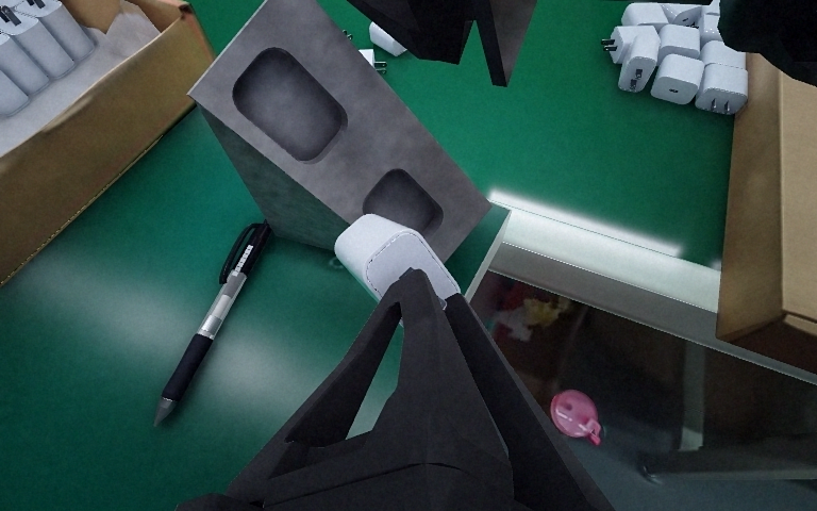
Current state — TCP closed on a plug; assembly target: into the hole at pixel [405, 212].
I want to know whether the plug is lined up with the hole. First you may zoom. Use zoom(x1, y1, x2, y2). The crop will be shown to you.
zoom(170, 60, 490, 380)
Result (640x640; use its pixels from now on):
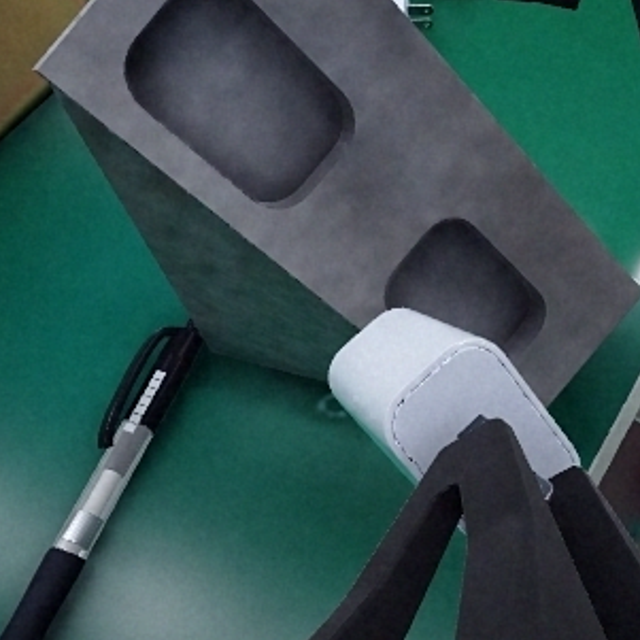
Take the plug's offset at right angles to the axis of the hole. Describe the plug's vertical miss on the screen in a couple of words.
Too far down
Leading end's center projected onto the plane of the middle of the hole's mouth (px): x=372, y=354
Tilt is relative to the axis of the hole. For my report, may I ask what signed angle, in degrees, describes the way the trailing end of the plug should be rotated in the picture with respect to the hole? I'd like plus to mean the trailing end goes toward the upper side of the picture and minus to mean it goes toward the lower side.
-9°
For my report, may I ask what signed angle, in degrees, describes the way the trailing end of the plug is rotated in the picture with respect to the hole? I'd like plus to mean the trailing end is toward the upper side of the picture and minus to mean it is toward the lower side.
+9°
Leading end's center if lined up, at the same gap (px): x=522, y=341
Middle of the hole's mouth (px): x=469, y=305
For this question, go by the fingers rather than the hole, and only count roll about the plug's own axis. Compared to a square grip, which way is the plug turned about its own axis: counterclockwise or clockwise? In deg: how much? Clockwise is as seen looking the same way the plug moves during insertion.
10° clockwise
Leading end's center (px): x=414, y=398
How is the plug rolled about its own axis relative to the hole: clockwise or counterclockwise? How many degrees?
11° clockwise
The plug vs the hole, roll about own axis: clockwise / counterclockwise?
Clockwise
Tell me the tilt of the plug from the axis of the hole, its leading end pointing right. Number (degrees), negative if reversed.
1
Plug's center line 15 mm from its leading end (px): x=437, y=414
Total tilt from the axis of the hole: 9°
